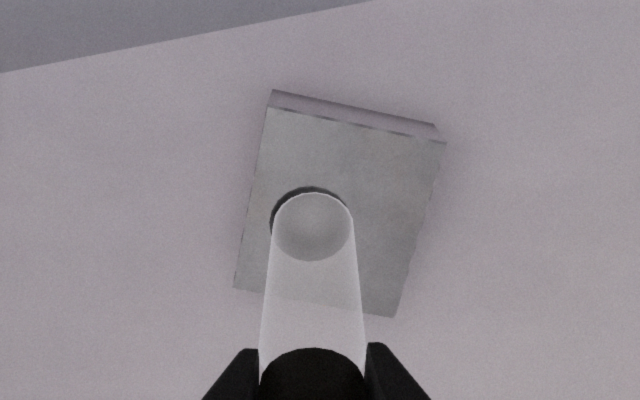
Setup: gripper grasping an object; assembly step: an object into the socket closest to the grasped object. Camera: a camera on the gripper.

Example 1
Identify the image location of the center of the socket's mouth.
(310, 224)
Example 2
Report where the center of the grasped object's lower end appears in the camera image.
(313, 225)
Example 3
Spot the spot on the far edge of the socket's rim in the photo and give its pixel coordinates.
(309, 261)
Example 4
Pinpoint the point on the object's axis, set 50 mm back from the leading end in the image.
(312, 358)
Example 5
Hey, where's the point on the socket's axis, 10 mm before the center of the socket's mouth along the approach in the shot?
(309, 240)
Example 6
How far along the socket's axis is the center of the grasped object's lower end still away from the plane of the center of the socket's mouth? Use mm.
1.9 mm
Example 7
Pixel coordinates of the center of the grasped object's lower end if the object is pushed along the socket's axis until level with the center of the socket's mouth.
(313, 222)
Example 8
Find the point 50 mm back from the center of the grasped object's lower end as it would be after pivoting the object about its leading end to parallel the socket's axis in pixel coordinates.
(311, 330)
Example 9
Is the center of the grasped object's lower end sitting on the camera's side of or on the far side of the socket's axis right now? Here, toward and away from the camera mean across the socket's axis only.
camera's side
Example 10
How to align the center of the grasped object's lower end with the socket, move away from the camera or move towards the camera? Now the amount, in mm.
away, 0.7 mm
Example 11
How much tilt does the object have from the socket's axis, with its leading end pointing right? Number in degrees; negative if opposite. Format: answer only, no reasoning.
-0.3
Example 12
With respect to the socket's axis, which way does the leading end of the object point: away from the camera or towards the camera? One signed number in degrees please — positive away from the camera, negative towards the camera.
-7.7
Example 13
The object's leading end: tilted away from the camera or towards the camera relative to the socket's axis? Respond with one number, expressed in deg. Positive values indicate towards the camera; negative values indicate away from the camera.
7.7
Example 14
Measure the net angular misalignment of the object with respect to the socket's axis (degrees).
7.7°
